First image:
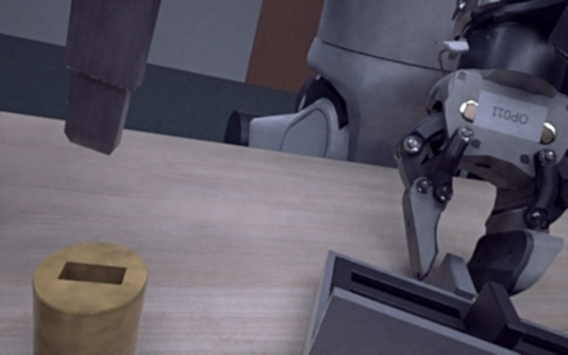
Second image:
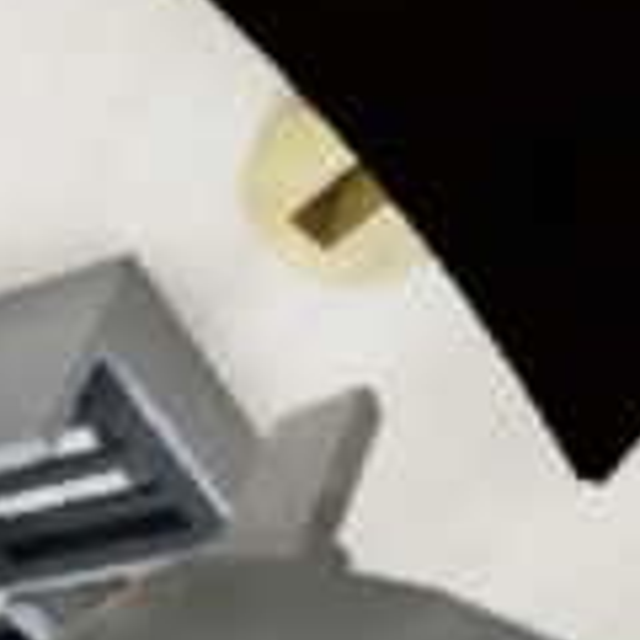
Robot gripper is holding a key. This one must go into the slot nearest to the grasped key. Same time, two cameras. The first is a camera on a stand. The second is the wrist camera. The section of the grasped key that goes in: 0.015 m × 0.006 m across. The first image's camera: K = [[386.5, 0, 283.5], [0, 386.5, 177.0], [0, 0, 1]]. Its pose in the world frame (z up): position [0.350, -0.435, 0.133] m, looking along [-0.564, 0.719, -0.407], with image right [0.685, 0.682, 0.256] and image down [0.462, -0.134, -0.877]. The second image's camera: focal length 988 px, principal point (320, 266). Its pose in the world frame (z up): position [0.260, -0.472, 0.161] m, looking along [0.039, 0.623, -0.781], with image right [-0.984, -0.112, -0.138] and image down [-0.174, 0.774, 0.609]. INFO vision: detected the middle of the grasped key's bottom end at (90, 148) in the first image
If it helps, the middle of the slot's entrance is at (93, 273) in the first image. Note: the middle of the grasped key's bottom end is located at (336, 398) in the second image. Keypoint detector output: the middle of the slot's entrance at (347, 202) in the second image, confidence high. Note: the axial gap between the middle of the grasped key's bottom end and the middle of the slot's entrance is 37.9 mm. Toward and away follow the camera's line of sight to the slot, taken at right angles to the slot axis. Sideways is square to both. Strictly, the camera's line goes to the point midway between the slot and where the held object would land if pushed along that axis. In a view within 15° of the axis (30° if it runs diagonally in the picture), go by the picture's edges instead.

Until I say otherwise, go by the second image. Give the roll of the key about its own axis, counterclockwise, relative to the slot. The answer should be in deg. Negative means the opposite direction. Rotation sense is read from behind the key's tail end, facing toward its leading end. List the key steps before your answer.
Across its leading end, its midline runs from (328, 389) to (344, 408)
Matched to the slot, that would run from (327, 390) to (346, 407)
So it's rolled about 8° clockwise
Answer: -8

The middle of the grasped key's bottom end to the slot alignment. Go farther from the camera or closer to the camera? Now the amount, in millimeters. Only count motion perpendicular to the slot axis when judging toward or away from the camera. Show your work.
The second image: leading end at (336, 398), slot at (347, 202)
The first image: leading end at (90, 148), slot at (93, 273)
Let g be the gap along the axis, d the offset away from the second image's camera, and s the offset to the right in the second image
s ≈ 3.2 mm
In the second image it looks 20.2 mm out along the axis: 0.57 g + 0.82 d - 0.02 s = 20.2
In the first image it looks -2.7 mm across the axis (right is positive): 0.92 d - 0.39 s = -2.7
Solving: g = 37.8 mm, d = -1.6 mm
Answer: Farther, 1.6 mm

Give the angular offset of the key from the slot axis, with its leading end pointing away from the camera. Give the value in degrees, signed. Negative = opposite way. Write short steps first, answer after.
Leading end at (336, 398)
10 mm back along its center line: (305, 470)
If it were straight, that would be at (323, 473)
The difference has a component of 2.0 px farther from the camera
At about 6.79 px/mm, that's 2.0 / 6.79 = 0.3 mm
Its tail end leans asin(0.3 / 10) = 2° that way, so its leading end points closer to the camera
Answer: -2

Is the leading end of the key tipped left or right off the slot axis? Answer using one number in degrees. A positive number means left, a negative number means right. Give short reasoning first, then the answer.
Leading end at (336, 398)
10 mm back along its center line: (305, 470)
If it were straight, that would be at (323, 473)
The difference has a component of 18.0 px left
At about 10.38 px/mm, that's 18.0 / 10.38 = 1.7 mm
Its tail end leans asin(1.7 / 10) = 10° that way, so its leading end points right
Answer: -10

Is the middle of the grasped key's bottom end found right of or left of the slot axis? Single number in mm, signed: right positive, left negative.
3.2
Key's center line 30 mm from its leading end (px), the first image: (112, 30)
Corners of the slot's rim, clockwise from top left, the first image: (66, 261), (127, 267), (121, 285), (57, 279)
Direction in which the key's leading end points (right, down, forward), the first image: [-0.39, 0.79, 0.48]
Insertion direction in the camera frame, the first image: [-0.26, 0.88, 0.41]
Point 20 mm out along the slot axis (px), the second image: (327, 295)
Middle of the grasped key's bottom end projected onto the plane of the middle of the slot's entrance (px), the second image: (372, 197)
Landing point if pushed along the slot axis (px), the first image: (83, 268)
